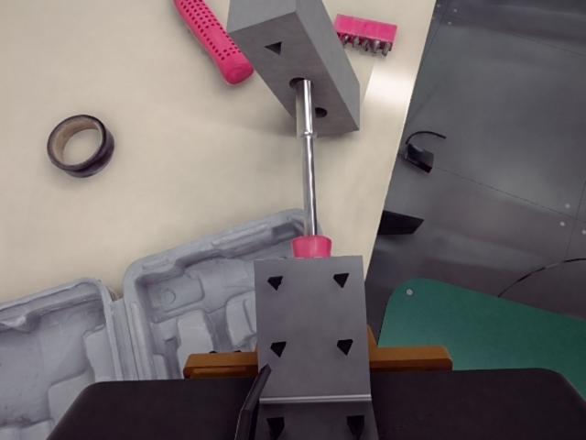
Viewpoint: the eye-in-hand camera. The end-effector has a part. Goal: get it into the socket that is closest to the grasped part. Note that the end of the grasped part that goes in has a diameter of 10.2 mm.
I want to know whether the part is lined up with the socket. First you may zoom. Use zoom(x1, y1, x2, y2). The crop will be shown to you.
zoom(260, 50, 360, 150)
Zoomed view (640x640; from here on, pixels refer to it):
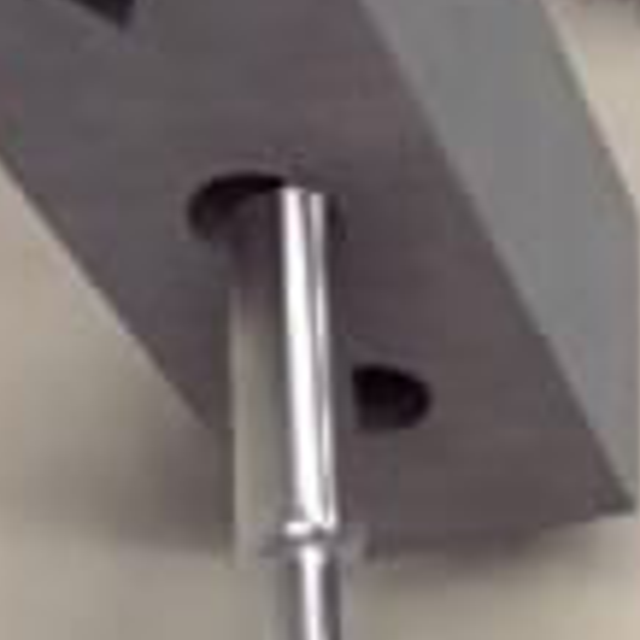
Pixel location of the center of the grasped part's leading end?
[286, 224]
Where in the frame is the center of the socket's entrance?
[251, 215]
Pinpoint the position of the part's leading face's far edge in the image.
[284, 261]
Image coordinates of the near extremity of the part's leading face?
[288, 185]
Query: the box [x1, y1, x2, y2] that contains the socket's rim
[186, 173, 316, 256]
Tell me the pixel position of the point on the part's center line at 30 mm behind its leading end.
[299, 530]
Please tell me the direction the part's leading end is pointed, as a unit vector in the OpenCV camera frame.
[-0.03, -0.94, 0.33]
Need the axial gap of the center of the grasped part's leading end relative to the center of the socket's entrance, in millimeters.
2.2 mm
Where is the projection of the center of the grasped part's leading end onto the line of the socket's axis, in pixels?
[250, 236]
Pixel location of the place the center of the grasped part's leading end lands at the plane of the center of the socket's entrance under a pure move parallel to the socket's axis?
[287, 203]
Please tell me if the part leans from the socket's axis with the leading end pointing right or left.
left
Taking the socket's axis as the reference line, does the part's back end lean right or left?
right
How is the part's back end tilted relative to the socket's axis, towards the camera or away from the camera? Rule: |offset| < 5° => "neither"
neither
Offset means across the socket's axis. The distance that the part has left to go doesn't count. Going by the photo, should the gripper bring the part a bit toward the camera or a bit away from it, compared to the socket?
A bit away from the camera, 2.0 mm.
